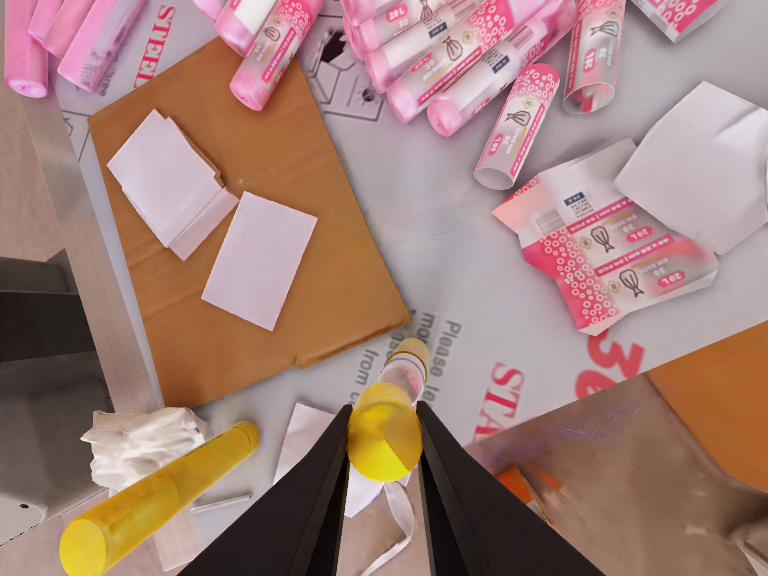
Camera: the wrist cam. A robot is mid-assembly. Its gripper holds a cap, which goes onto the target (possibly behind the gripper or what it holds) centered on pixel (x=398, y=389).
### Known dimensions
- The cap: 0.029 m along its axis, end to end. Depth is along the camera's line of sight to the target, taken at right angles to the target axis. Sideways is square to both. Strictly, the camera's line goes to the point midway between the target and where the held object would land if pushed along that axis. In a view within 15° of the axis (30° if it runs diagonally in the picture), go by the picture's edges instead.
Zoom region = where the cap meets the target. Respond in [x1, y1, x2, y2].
[330, 340, 450, 460]
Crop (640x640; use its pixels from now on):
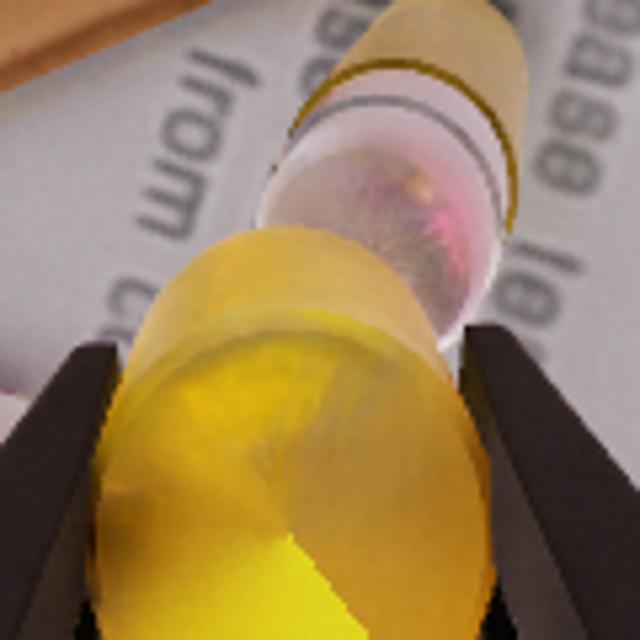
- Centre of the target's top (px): (363, 261)
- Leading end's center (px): (285, 391)
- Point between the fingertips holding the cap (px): (288, 403)
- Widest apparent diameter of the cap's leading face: 338 px
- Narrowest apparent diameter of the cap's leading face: 315 px
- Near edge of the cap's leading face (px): (350, 240)
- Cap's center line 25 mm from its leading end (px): (289, 509)
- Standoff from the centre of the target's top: 5.1 mm
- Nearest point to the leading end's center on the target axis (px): (355, 280)
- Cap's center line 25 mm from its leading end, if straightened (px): (214, 542)
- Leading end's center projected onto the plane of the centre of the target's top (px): (296, 368)
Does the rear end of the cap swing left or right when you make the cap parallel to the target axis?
Left
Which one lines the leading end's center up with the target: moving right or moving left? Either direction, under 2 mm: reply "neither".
neither
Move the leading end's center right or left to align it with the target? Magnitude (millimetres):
Right, 1.4 mm
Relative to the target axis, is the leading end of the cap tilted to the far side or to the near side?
Far side
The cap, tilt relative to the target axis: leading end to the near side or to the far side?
Far side
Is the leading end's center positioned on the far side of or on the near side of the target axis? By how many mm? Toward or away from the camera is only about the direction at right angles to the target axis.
Far side, 10.7 mm
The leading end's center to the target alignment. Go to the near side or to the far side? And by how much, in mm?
Near side, 10.7 mm
